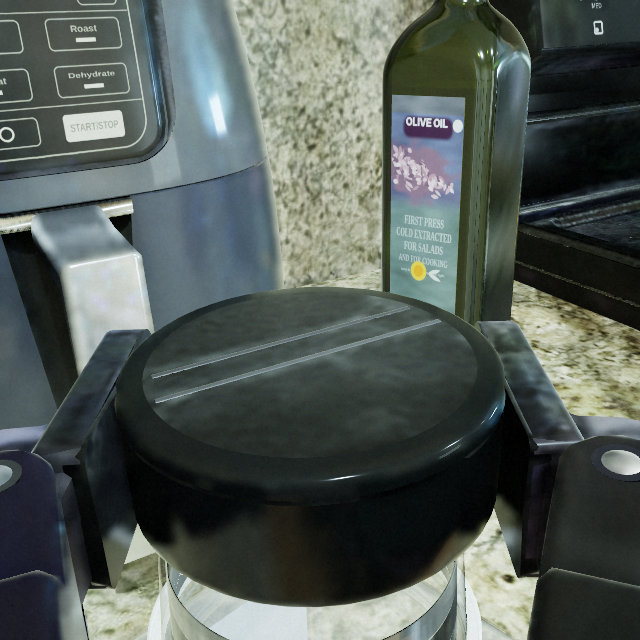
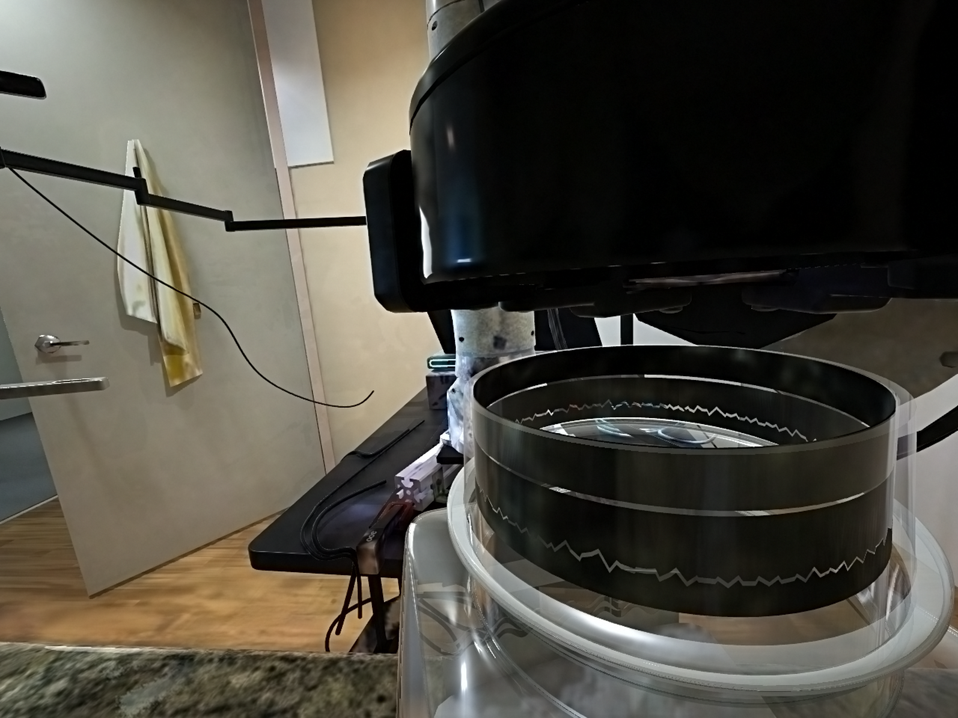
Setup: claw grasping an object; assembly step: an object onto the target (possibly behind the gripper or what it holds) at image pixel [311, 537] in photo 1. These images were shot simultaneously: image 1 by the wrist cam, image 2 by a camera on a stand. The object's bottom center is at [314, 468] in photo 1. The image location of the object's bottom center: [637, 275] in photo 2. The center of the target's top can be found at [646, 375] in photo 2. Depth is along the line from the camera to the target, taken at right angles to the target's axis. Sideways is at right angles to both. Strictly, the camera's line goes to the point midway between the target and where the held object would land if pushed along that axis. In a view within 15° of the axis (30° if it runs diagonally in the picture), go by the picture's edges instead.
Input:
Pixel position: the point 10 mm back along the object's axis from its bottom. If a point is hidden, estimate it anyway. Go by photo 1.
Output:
[312, 414]
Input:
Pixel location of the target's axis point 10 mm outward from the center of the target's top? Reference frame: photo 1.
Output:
[309, 486]
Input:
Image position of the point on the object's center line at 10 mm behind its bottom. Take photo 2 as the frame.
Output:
[638, 192]
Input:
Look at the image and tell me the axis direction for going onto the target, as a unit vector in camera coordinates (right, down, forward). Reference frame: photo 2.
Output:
[0.08, 0.98, 0.19]
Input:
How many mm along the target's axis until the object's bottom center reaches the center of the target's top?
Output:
13.1 mm
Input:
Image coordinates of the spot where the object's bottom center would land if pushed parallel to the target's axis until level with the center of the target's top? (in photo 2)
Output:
[638, 375]
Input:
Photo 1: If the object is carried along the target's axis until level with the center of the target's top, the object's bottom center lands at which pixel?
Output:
[317, 536]
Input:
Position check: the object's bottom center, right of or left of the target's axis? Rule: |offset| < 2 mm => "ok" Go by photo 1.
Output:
ok
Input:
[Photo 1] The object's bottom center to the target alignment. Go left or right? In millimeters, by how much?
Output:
1.0 mm left
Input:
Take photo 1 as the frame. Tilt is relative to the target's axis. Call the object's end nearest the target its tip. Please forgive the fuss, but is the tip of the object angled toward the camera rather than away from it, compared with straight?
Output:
No
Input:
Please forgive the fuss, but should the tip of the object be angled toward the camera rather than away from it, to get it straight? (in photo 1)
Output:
Yes
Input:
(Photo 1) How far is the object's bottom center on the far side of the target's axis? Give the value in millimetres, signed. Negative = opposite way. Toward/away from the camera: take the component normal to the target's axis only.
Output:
+0.1
